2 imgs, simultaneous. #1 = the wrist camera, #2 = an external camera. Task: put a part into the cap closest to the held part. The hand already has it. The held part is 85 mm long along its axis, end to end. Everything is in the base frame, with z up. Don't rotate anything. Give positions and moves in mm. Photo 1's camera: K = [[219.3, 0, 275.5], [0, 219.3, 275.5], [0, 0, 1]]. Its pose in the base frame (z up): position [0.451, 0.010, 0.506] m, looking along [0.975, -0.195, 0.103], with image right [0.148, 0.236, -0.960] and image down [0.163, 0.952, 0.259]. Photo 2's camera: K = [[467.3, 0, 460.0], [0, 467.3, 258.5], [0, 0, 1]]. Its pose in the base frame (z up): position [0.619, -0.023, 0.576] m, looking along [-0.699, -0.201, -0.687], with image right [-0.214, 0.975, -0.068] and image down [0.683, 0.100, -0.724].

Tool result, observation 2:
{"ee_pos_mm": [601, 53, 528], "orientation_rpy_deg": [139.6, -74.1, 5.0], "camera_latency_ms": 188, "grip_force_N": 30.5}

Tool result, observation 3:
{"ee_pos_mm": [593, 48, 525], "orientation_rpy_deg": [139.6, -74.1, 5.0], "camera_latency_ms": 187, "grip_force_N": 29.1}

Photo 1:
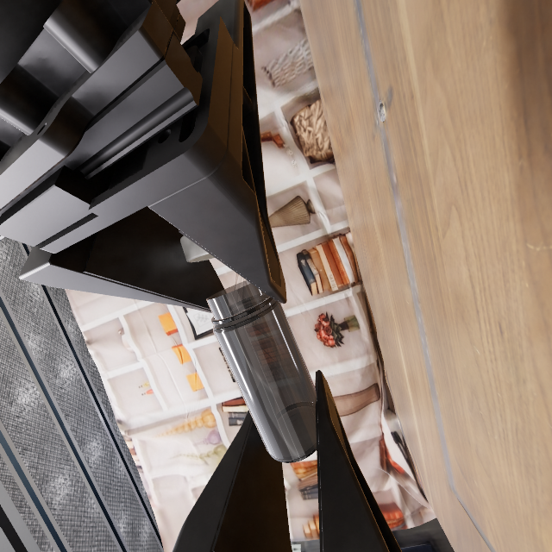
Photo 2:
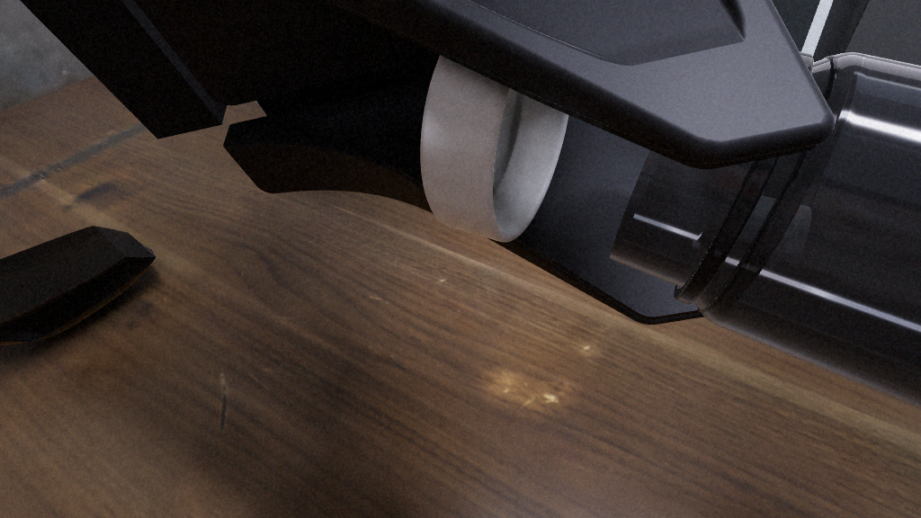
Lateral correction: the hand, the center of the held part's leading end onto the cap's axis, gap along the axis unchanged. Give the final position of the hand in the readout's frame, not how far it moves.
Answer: [592, 48, 525]

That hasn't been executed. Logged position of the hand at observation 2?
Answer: [601, 53, 528]

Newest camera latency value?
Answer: 187 ms
